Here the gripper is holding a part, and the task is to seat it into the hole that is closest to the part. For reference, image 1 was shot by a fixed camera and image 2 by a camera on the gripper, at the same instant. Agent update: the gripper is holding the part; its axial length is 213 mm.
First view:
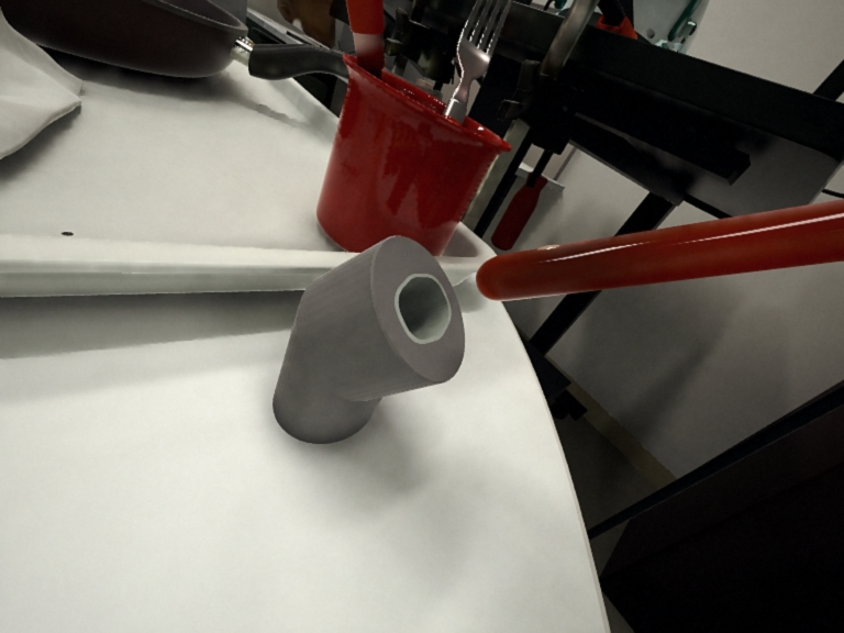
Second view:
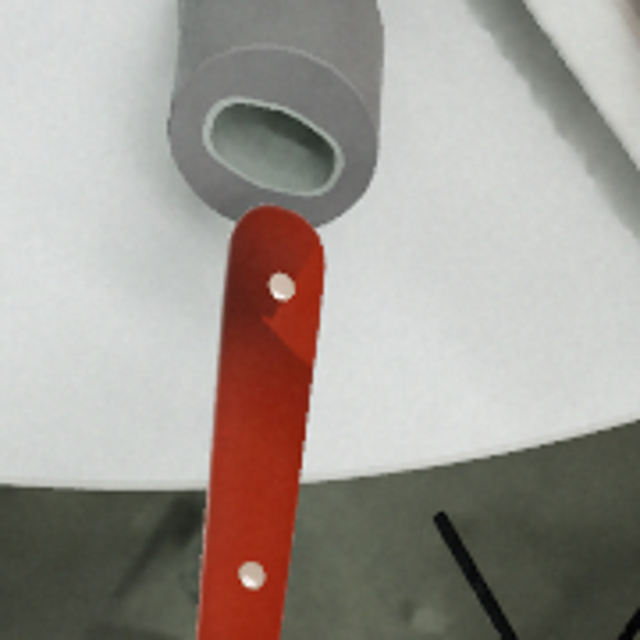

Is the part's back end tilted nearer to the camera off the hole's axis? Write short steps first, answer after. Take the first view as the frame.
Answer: If it were straight, the part would be seen about 70° from end-on
It's seen about 75° from end-on
Its back end leans 75 - 70 = 5° further from the camera, so its leading end points nearer to the camera
Answer: no
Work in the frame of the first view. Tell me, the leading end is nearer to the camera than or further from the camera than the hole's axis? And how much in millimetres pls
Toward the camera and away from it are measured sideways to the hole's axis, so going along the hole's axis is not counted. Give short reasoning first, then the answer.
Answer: The first view: leading end at (477, 280), hole at (426, 306)
The second view: leading end at (281, 211), hole at (273, 149)
Let g be the gap along the axis, d the offset away from the first view's camera, and s the offset downward in the first view
s ≈ -1.3 mm
In the first view it looks 13.2 mm out along the axis: 0.87 g + 0.5 d = 13.2
In the second view it looks 2.3 mm across the axis (right is positive): 0.93 d - 0.37 s = 2.3
Solving: g = 14.0 mm, d = 2.0 mm
Answer: further, 2.0 mm
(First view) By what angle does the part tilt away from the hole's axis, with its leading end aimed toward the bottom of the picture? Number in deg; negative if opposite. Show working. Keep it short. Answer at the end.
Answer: Leading end at (477, 280)
50 mm back along its center line: (767, 239)
If it were straight, that would be at (766, 164)
The difference has a component of 72.6 px toward the bottom of the picture
At about 6.22 px/mm, that's 72.6 / 6.22 = 11.7 mm
Its back end leans asin(11.7 / 50) = 14° that way, so its leading end points toward the top of the picture
Answer: -14
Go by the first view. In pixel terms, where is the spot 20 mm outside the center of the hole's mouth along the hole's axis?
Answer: (500, 277)
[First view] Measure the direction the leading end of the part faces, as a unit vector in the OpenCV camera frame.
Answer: [-0.90, 0.09, 0.42]
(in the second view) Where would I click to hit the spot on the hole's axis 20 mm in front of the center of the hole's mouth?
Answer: (265, 237)
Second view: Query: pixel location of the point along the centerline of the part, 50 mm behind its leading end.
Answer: (253, 487)
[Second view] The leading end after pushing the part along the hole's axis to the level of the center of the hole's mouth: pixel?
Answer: (286, 149)
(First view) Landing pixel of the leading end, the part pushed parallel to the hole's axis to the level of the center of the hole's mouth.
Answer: (428, 300)
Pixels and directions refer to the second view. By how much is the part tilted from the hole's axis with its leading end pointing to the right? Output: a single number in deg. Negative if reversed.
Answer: +1
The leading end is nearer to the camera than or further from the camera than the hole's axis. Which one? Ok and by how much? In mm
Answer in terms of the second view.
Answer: nearer, 0.4 mm
